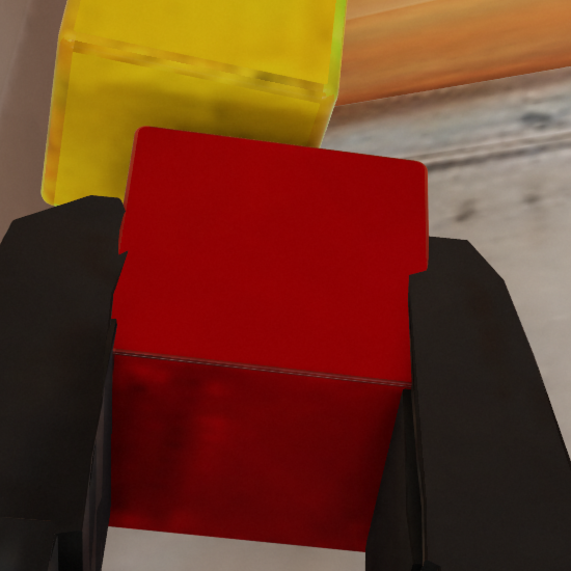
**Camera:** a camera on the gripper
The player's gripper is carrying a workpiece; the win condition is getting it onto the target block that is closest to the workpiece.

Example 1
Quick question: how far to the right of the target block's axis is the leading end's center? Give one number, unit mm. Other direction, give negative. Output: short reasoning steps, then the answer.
Leading end at (266, 235), target block at (180, 156)
Gap along the axis ≈ 7.5 mm
Pushed straight on, it lands at (274, 180)
Its miss has a component of 96.3 px to the right
Scale that way ≈ 9.23 px/mm
Offset = 96.3 / 9.23 = 10.4 mm
Answer: +10.4

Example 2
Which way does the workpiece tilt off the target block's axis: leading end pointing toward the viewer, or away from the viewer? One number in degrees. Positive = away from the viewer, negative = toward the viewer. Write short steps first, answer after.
If it were straight, the workpiece would be seen about 54° from end-on
It's seen about 47° from end-on
Its rear end leans 54 - 47 = 7° toward the viewer, so its leading end points away from the viewer
Answer: +7

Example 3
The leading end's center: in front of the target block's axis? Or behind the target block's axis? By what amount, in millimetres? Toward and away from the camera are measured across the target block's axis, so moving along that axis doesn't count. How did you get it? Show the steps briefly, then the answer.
Leading end at (266, 235), target block at (180, 156)
Gap along the axis ≈ 7.5 mm
Pushed straight on, it lands at (274, 180)
Its miss has a component of 9.6 px away from the viewer
Scale that way ≈ 5.68 px/mm
Offset = 9.6 / 5.68 = 1.7 mm
Answer: 1.7 mm behind

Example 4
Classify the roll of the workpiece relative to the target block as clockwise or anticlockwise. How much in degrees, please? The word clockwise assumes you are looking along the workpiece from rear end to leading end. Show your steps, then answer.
Across its leading end, its midline runs from (128, 218) to (402, 252)
Matched to the target block, that would run from (129, 210) to (400, 259)
So it's rolled about 5° anticlockwise
Answer: 5° anticlockwise

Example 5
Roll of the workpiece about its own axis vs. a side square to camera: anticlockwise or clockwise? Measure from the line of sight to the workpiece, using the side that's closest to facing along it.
Clockwise

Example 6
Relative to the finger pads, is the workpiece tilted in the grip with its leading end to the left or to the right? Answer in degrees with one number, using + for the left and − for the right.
0

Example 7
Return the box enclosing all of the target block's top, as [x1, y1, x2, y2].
[37, 38, 340, 256]

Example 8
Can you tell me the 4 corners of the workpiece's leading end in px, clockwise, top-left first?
(135, 122), (428, 160), (380, 333), (121, 303)

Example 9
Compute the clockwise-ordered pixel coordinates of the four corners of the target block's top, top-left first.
(56, 38), (340, 98), (284, 256), (37, 207)

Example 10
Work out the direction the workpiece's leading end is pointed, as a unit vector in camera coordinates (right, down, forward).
[0.01, -0.72, 0.69]

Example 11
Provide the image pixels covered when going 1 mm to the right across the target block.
9.3

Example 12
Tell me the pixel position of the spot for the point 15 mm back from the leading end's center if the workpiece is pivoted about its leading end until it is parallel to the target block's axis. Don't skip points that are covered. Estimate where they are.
(251, 355)
